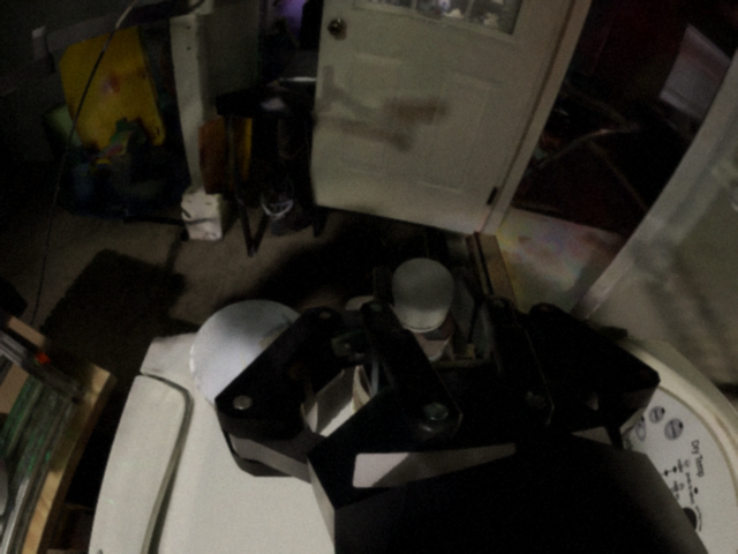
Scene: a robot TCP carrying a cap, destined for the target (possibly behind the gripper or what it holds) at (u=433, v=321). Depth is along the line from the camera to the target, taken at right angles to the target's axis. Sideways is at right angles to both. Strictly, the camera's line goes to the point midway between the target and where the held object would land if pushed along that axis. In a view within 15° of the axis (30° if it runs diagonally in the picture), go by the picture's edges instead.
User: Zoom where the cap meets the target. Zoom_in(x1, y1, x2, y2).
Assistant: zoom_in(350, 250, 500, 400)
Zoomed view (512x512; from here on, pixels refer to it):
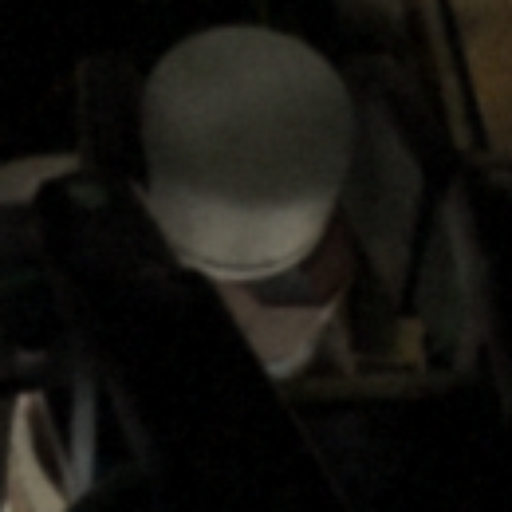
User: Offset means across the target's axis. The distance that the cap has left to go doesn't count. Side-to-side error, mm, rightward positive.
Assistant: -10.7 mm
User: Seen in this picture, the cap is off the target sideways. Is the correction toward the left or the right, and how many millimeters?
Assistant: Toward the right, 10.7 mm
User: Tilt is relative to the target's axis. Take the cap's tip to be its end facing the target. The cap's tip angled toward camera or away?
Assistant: away
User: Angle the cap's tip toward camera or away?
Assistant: toward
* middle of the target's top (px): (282, 240)
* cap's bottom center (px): (230, 184)
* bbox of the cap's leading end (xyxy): [128, 97, 331, 279]
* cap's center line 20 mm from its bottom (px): (254, 113)
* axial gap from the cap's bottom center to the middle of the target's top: 9.9 mm
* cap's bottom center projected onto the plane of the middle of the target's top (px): (215, 222)
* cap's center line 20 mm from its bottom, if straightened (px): (266, 97)
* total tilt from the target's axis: 10 deg
